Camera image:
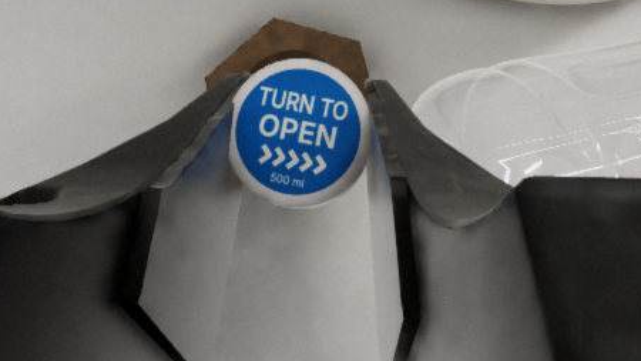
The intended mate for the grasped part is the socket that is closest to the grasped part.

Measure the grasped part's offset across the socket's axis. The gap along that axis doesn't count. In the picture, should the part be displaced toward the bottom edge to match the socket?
No

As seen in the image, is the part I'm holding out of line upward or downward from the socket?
downward

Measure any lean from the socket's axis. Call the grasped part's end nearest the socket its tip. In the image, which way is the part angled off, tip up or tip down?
Tip up

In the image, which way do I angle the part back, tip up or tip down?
Tip down
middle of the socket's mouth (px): (292, 102)
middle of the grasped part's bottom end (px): (303, 139)
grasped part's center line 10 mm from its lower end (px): (300, 134)
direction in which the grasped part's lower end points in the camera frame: [0.03, 0.26, 0.96]

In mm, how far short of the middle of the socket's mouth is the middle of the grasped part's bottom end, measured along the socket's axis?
Can't tell exactly when looking along the axis: about 20 to 39 mm. A look from the side would help.
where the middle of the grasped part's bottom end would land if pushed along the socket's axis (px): (311, 158)
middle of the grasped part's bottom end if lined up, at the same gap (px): (280, 72)
